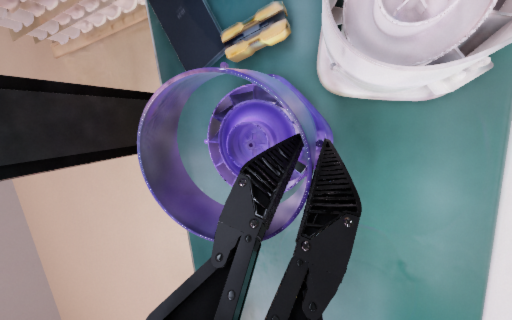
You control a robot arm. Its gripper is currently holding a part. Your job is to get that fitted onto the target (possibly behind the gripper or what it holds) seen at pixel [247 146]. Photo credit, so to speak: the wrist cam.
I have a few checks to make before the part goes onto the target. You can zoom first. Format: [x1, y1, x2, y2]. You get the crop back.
[150, 20, 380, 250]
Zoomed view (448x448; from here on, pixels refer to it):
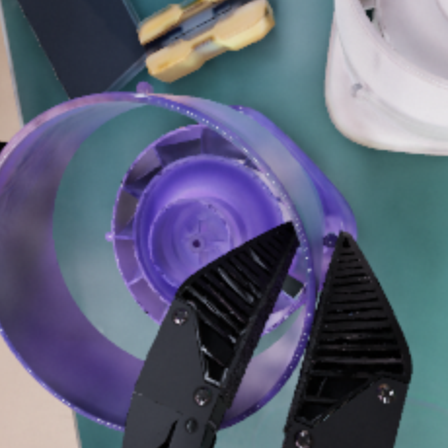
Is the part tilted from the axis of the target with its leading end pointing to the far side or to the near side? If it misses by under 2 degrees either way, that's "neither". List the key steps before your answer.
Leading end at (175, 251)
30 mm back along its center line: (150, 272)
If it were straight, that would be at (137, 264)
The difference has a component of 8.0 px to the near side
At about 2.23 px/mm, that's 8.0 / 2.23 = 3.6 mm
Its rear end leans asin(3.6 / 30) = 7° that way, so its leading end points to the far side
=> far side
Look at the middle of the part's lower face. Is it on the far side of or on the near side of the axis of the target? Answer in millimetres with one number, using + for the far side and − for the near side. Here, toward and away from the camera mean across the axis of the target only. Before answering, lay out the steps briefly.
Leading end at (175, 251), target at (189, 246)
Gap along the axis ≈ 29.4 mm
Pushed straight on, it lands at (201, 242)
Its miss has a component of 13.0 px to the near side
Scale that way ≈ 1.72 px/mm
Offset = 13.0 / 1.72 = 7.6 mm
=> -7.6
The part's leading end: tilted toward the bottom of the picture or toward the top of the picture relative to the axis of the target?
up
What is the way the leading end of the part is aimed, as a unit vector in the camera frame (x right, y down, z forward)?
[0.23, -0.31, 0.92]
